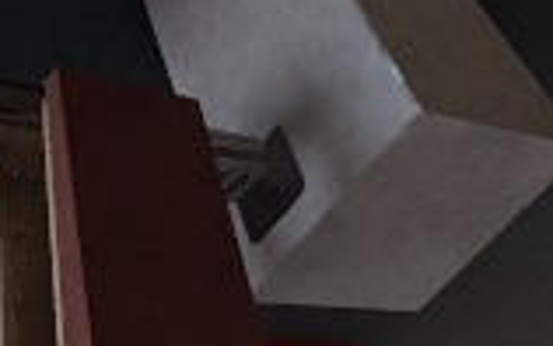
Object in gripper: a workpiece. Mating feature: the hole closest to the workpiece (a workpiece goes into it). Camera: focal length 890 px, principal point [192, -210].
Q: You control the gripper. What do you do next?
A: Roll the workpiece 6° counterclockwise, as seen from its rear end. Then guide it straight in.

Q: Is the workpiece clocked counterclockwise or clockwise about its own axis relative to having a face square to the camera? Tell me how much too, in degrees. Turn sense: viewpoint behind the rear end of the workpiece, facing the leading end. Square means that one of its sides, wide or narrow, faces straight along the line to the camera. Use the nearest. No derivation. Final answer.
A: 36° counterclockwise

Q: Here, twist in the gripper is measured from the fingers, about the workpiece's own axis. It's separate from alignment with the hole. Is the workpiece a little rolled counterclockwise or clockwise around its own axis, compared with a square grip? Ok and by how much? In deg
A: 0°

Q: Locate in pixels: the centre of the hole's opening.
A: [266, 184]

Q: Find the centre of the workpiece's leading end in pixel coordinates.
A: [249, 171]

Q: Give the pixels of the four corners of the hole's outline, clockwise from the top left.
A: [279, 121], [308, 187], [252, 250], [228, 182]

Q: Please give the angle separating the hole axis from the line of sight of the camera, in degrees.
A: 50

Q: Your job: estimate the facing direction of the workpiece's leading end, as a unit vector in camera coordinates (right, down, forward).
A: [0.80, 0.33, 0.50]

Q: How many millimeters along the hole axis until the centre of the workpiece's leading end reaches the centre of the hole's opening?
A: 2 mm

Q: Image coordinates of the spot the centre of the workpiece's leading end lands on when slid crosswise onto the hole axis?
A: [254, 183]

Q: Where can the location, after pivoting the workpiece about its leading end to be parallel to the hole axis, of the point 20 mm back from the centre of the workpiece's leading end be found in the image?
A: [144, 155]

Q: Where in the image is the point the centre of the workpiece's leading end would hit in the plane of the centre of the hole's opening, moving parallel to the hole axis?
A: [261, 172]
